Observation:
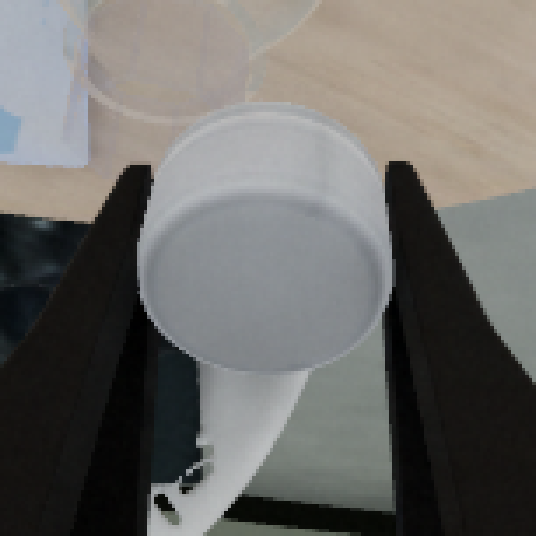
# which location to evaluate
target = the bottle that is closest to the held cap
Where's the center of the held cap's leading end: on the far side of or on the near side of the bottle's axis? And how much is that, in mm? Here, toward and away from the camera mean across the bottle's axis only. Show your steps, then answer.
Leading end at [269, 192], bottle at [149, 136]
Gap along the axis ≈ 7.2 mm
Pushed straight on, it lands at [271, 152]
Its miss has a component of 3.8 px to the far side
Scale that way ≈ 4.23 px/mm
Offset = 3.8 / 4.23 = 0.9 mm
=> Far side, 0.9 mm

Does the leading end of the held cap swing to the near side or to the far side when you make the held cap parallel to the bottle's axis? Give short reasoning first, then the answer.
If it were straight, the held cap would be seen about 55° from end-on
It's seen about 35° from end-on
Its back end leans 55 - 35 = 20° to the near side, so its leading end points to the far side
=> Near side

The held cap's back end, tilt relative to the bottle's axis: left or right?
Left
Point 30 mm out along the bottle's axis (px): [123, 320]
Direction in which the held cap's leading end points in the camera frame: [0.02, -0.59, 0.81]
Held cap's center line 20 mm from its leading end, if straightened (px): [262, 317]
